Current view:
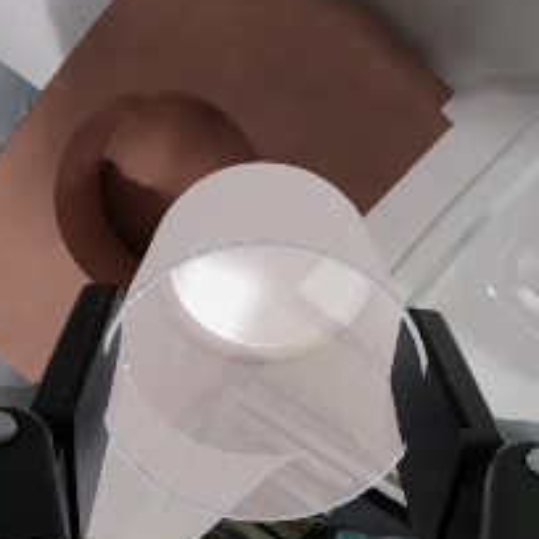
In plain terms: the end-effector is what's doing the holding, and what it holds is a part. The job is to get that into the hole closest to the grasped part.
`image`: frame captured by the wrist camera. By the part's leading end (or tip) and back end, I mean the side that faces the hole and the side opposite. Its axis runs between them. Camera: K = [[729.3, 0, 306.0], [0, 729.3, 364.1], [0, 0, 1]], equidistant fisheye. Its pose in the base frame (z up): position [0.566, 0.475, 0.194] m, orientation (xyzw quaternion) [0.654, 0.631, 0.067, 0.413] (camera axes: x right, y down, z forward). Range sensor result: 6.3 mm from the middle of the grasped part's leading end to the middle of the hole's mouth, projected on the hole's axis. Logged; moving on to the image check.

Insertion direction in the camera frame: [0.08, -0.35, 0.93]
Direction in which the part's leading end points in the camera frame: [-0.05, -0.52, 0.85]
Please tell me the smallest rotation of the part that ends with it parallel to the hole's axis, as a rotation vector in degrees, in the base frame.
[5, -10, 7]
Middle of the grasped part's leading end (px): (262, 265)
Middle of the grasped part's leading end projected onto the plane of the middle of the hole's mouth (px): (266, 258)
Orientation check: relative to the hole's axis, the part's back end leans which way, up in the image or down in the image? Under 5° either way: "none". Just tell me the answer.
Down
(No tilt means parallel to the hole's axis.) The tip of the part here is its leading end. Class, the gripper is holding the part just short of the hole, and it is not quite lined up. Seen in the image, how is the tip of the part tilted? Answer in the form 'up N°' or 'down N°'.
up 11°
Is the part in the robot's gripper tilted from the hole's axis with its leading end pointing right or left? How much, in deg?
7° left
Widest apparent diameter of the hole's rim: 219 px
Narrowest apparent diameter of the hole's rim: 210 px
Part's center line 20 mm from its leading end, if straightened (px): (247, 290)
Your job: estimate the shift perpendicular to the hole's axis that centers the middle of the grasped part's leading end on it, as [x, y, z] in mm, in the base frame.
[-15.6, -20.9, 4.2]
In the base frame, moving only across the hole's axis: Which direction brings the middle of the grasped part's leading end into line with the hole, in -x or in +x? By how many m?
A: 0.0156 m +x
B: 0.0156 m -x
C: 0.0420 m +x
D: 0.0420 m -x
B
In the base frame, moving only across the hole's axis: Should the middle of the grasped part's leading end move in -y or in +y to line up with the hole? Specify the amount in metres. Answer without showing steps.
0.0209 m -y
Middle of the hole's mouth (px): (155, 200)
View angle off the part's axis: 23°
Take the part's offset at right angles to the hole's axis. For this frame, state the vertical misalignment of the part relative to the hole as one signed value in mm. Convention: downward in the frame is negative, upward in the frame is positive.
-12.4 mm
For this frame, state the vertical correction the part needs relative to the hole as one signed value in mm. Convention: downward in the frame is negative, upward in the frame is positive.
+12.4 mm
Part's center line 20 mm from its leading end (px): (262, 310)
